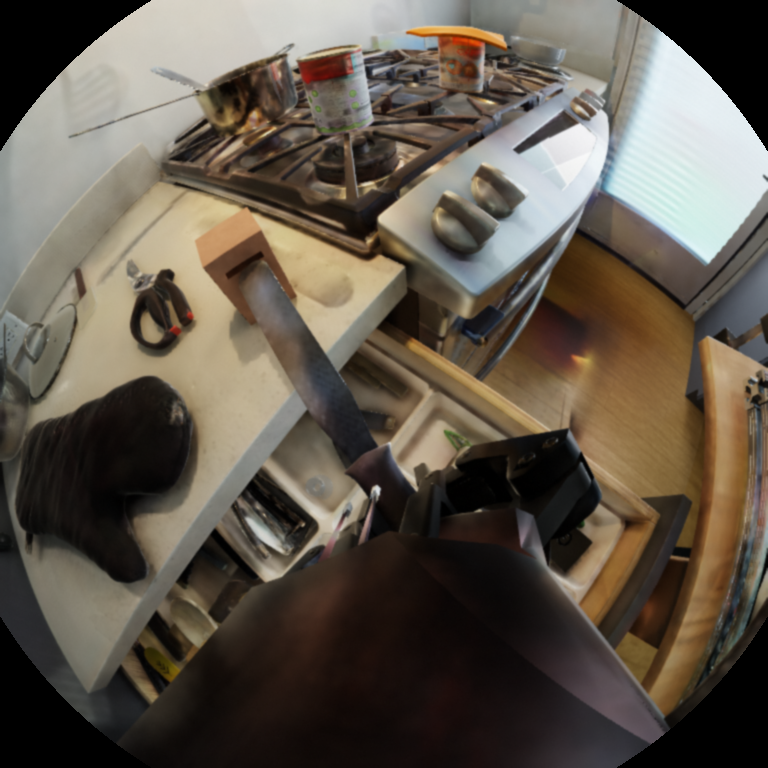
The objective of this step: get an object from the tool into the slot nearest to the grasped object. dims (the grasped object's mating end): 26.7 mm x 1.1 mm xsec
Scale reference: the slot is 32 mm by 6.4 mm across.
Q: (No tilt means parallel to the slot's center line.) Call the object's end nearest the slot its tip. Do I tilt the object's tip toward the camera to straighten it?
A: No.
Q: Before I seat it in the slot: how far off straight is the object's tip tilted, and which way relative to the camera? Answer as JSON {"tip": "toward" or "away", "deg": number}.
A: {"tip": "toward", "deg": 11.3}
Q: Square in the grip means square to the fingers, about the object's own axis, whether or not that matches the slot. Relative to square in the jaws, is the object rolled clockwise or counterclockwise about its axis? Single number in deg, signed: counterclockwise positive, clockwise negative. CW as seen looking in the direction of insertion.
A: 4.9
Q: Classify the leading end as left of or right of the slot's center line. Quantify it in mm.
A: Right, 1.9 mm
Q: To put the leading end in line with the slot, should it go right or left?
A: Left
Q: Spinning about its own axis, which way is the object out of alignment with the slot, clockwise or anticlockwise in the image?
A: It's out anticlockwise.
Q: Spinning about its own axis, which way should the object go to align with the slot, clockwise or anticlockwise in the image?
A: It should go clockwise.
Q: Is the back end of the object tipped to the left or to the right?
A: right
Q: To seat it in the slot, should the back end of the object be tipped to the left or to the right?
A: left
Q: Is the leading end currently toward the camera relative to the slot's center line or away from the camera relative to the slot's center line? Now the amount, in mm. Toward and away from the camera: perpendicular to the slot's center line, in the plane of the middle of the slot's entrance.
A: Away, 1.4 mm
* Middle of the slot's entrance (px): [243, 265]
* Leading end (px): [247, 266]
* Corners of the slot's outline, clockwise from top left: [223, 274], [261, 250], [264, 256], [227, 280]
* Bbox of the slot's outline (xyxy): [223, 250, 264, 280]
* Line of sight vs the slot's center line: 37.3 degrees
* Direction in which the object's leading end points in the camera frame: [-0.57, -0.81, 0.15]
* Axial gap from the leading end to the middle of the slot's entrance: 1.7 mm
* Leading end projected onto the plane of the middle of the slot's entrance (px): [246, 265]
